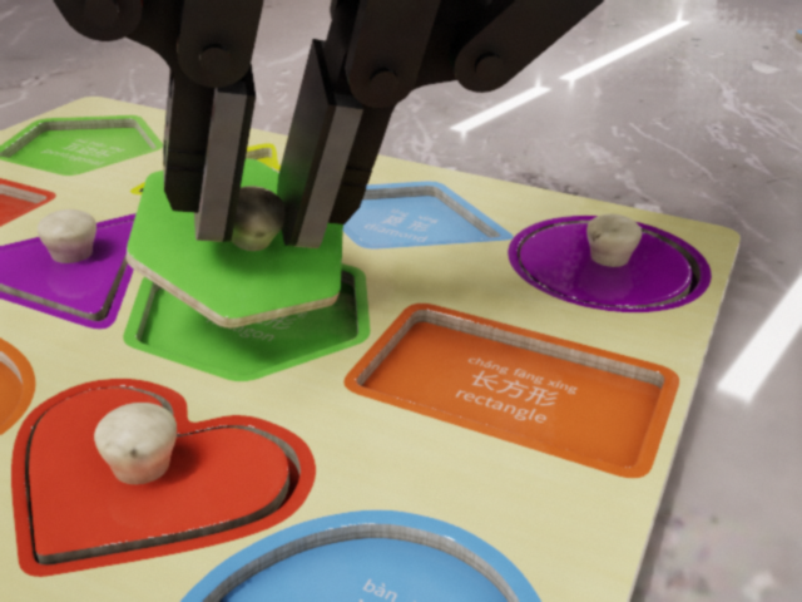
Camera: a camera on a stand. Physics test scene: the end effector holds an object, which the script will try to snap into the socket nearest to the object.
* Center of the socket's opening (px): (251, 304)
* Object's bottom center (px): (240, 242)
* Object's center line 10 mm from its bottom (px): (247, 209)
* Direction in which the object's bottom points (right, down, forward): [-0.28, 0.65, 0.71]
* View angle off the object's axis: 46°
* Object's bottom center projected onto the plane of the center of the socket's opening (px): (244, 296)
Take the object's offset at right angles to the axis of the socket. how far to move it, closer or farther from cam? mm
closer, 3.3 mm
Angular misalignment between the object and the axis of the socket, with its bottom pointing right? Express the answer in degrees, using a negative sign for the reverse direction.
-12
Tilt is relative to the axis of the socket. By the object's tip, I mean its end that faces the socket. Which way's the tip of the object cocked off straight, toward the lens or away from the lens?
Away
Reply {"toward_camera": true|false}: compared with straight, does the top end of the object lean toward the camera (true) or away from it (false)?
{"toward_camera": true}
